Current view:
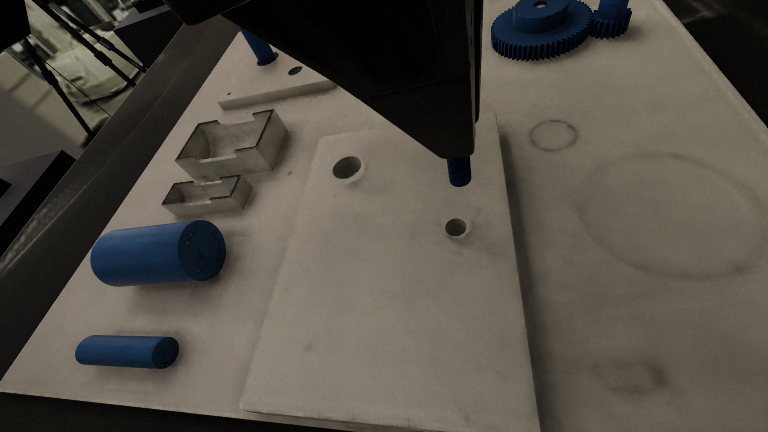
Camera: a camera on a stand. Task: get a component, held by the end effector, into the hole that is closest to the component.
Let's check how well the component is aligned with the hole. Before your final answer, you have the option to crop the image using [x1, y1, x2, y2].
[420, 160, 530, 270]
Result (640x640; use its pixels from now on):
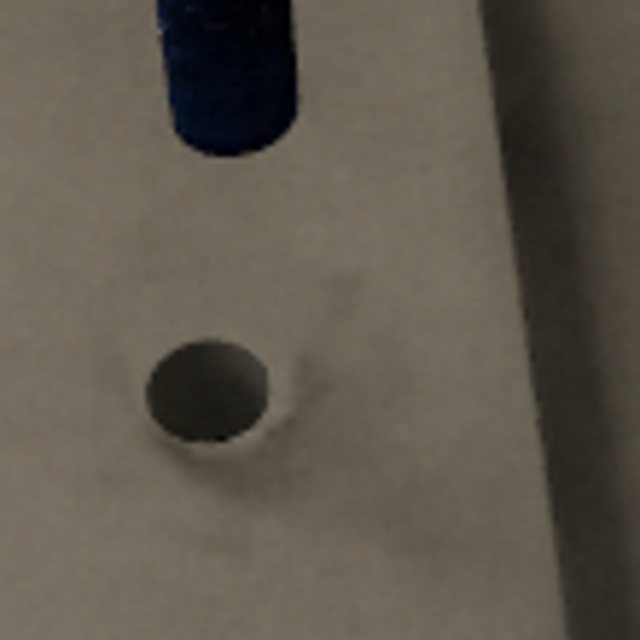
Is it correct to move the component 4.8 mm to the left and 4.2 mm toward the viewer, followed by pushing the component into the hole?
Not yet. Tilt the component's rear end 3° toward the viewer, pivoting on its lower end. Then make that move, and slide it straight in.
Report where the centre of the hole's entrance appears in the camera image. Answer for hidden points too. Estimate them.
(208, 390)
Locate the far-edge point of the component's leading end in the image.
(227, 69)
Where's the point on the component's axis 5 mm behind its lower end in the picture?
(229, 58)
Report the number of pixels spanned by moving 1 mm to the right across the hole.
13.6
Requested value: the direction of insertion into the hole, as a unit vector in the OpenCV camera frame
[0.27, 0.57, 0.78]
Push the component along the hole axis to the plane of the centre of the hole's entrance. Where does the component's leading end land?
(265, 334)
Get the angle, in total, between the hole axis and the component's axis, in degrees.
3°
